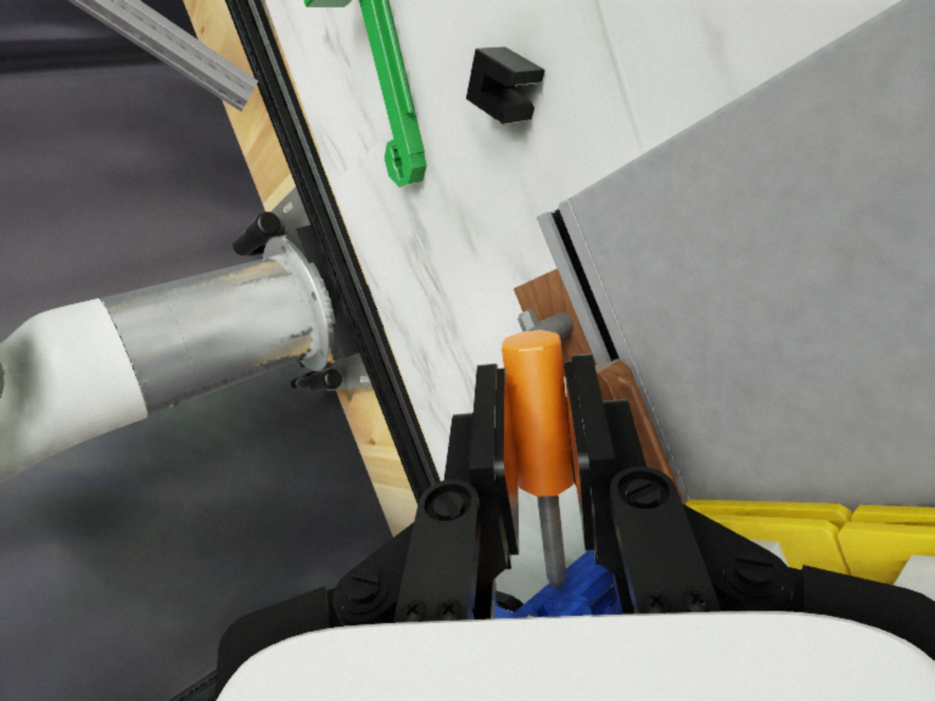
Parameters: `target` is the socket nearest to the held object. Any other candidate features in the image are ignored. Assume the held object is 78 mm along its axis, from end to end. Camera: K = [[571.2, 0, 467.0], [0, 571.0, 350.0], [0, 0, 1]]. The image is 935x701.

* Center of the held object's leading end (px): (557, 586)
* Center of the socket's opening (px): (546, 606)
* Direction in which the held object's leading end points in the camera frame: [0.14, 0.94, 0.30]
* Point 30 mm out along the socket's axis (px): (507, 513)
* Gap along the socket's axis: 2.9 mm
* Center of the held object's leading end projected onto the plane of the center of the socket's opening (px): (561, 595)
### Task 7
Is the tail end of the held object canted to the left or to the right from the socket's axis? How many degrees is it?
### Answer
Right, 13°
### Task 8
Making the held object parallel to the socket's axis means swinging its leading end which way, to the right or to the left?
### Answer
Right
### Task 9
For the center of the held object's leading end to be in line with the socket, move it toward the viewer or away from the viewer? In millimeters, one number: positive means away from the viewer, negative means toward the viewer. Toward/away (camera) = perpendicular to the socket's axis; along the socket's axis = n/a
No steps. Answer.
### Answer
-2.6
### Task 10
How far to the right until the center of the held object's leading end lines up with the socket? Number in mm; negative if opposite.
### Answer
-5.5
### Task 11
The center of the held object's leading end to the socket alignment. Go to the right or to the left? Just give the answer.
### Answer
Left
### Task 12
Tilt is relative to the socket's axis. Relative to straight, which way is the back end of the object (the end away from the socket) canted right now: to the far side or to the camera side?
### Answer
Camera side
